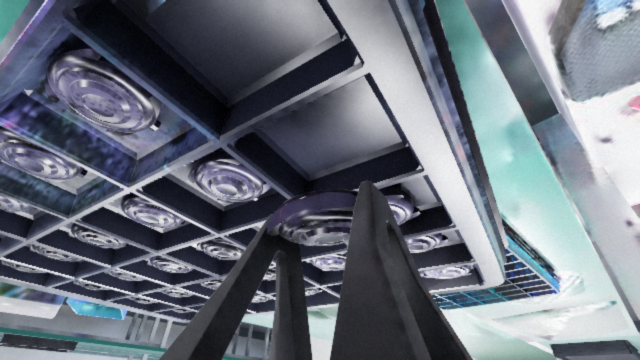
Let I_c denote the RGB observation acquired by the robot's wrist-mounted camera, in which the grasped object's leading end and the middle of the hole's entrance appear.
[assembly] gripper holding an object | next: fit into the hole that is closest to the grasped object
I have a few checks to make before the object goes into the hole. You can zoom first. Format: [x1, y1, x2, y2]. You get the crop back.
[120, 0, 470, 350]
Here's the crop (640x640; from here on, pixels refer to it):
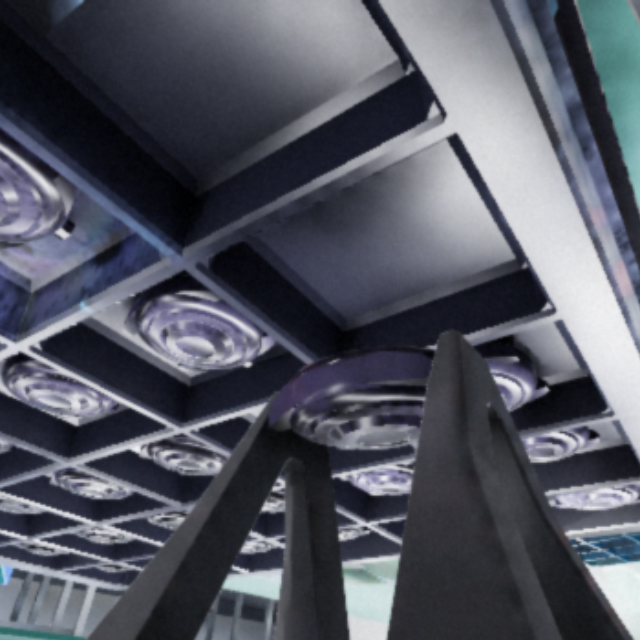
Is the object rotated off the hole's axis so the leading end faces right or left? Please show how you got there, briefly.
Leading end at (378, 381)
10 mm back along its center line: (382, 426)
If it were straight, that would be at (376, 423)
The difference has a component of 5.6 px right
At about 4.81 px/mm, that's 5.6 / 4.81 = 1.2 mm
Its tail end leans asin(1.2 / 10) = 7° that way, so its leading end points left
Answer: Left
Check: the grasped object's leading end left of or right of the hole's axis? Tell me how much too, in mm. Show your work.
Leading end at (378, 381), hole at (381, 289)
Gap along the axis ≈ 26.1 mm
Pushed straight in, it lands at (380, 290)
Its miss has a component of 0.7 px left
Scale that way ≈ 4.06 px/mm
Offset = 0.7 / 4.06 = 0.2 mm
Answer: 0.2 mm left
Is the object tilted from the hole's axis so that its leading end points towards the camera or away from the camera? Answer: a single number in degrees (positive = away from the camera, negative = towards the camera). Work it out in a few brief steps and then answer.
Leading end at (378, 381)
10 mm back along its center line: (382, 426)
If it were straight, that would be at (376, 423)
The difference has a component of 3.5 px away from the camera
At about 2.17 px/mm, that's 3.5 / 2.17 = 1.6 mm
Its tail end leans asin(1.6 / 10) = 9° that way, so its leading end points towards the camera
Answer: -9
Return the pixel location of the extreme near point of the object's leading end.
(381, 342)
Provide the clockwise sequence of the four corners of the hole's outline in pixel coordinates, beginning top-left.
(193, 265), (456, 133), (557, 312), (338, 380)
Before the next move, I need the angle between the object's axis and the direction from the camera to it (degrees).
69
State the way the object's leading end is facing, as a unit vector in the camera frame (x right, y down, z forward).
[-0.08, -0.89, 0.45]
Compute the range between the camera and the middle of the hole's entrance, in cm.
13.3 cm
